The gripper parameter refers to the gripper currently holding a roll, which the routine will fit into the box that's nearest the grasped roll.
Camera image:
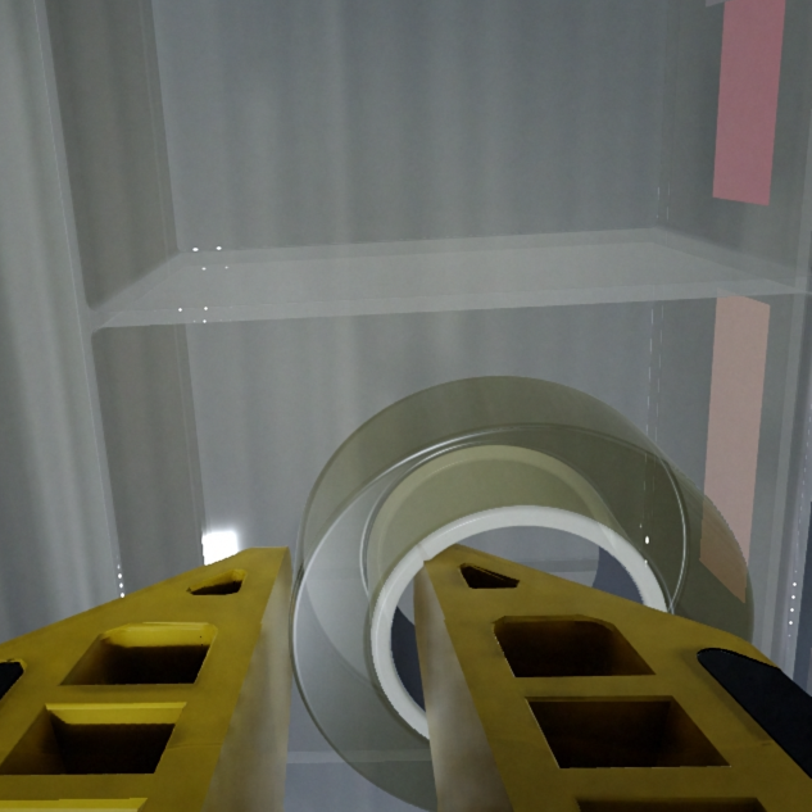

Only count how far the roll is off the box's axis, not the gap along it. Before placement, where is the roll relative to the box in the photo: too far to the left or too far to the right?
It's too far to the right.

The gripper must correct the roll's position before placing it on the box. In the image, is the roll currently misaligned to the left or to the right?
To the right

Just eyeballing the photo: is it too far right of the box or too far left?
It's too far right.

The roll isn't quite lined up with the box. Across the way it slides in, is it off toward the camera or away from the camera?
away

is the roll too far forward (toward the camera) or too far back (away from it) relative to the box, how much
too far back, 2.8 mm

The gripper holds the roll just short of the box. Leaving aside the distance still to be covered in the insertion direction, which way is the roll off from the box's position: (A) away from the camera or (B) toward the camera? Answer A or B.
A
